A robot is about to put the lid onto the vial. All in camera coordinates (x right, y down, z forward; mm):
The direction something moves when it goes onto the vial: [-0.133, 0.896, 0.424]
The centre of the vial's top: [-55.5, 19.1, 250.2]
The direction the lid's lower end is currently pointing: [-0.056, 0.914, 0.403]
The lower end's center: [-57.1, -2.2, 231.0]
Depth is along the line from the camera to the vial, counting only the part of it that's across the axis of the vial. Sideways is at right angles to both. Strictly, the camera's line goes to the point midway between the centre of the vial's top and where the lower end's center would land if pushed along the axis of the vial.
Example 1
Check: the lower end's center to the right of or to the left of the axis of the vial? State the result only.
left

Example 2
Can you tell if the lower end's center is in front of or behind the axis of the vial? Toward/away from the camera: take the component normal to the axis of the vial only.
in front

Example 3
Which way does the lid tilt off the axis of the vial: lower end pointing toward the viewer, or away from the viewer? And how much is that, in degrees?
toward, 2 deg

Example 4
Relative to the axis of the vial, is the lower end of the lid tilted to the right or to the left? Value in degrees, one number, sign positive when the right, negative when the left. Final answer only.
4
